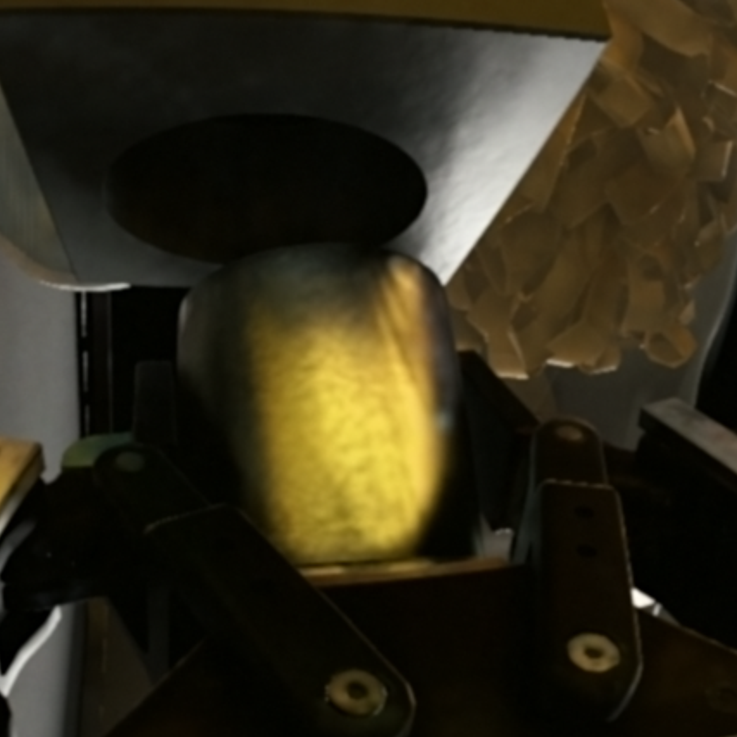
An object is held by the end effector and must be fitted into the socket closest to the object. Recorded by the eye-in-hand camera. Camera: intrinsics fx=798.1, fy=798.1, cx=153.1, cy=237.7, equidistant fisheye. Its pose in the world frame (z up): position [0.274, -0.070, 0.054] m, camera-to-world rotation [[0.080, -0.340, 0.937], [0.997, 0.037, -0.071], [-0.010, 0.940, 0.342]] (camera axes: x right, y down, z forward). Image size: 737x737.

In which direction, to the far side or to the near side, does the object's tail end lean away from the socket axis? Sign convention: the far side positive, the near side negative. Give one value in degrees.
-4

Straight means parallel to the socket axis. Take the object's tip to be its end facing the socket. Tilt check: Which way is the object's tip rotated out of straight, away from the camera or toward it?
The tip is rotated 4° away from the camera.

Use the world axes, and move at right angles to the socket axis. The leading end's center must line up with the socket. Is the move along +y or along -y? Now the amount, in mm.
-y, 12.5 mm

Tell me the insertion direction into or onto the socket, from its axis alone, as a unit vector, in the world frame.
[0.70, 0.00, -0.72]

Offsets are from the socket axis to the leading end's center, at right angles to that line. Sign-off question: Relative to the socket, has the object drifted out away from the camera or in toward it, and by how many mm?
Out away from the camera, 30.3 mm

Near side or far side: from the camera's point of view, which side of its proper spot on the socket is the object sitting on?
Far side

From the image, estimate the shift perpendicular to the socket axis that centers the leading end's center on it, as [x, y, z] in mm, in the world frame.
[-20.8, -12.5, -20.3]

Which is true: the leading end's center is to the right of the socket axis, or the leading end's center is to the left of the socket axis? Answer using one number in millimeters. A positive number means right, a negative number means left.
9.3

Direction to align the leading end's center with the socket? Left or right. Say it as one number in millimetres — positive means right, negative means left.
-9.3

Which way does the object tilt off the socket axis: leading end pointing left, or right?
left

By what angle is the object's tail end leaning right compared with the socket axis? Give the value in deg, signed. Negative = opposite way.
3

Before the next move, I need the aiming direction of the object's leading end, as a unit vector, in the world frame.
[0.75, -0.05, -0.66]
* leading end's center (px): (312, 301)
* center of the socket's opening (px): (264, 204)
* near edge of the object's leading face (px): (315, 238)
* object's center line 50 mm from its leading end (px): (326, 538)
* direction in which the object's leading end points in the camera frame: [0.01, -0.88, 0.48]
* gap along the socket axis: 7.8 mm
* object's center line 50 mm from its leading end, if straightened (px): (310, 540)
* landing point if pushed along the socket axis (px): (312, 267)
